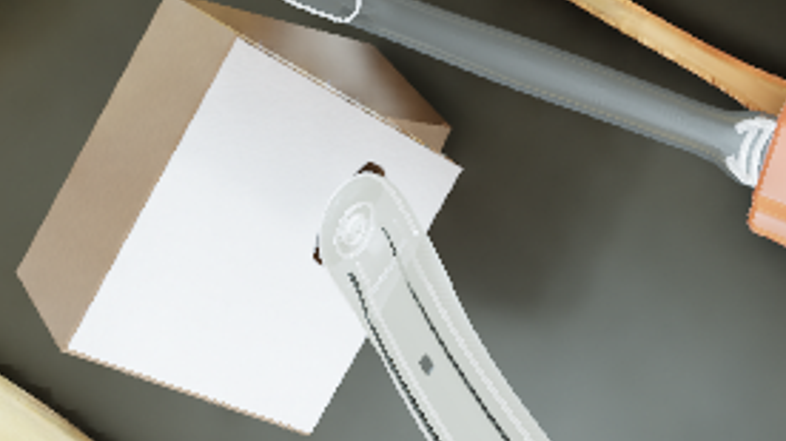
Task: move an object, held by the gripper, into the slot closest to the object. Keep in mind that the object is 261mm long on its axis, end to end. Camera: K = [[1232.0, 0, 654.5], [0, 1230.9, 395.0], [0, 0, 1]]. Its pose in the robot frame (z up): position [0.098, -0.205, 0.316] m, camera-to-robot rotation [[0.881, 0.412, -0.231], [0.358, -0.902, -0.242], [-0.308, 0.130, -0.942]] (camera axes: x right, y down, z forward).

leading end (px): (340, 196)
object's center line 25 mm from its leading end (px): (379, 257)
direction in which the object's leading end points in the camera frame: [-0.48, -0.59, 0.65]
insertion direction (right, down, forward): [-0.57, -0.42, 0.71]
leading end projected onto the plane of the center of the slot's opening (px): (332, 190)
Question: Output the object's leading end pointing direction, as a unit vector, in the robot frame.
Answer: [-0.82, 0.20, -0.54]
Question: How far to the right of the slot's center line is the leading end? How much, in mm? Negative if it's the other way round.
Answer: -3
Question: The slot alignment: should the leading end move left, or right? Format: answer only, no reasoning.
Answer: right
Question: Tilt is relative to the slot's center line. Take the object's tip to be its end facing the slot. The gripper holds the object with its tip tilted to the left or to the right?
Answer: The tip is tilted to the right.
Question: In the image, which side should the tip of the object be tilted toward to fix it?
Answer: Left
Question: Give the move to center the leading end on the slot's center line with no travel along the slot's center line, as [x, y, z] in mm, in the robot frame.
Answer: [2.9, -4.3, -4.4]
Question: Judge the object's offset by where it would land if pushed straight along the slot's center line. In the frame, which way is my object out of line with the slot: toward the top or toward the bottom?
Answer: top
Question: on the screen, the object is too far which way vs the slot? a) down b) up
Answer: b
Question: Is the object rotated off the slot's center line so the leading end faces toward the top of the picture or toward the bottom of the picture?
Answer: up
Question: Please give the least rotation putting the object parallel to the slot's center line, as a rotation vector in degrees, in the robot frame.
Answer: [-6, 0, 10]
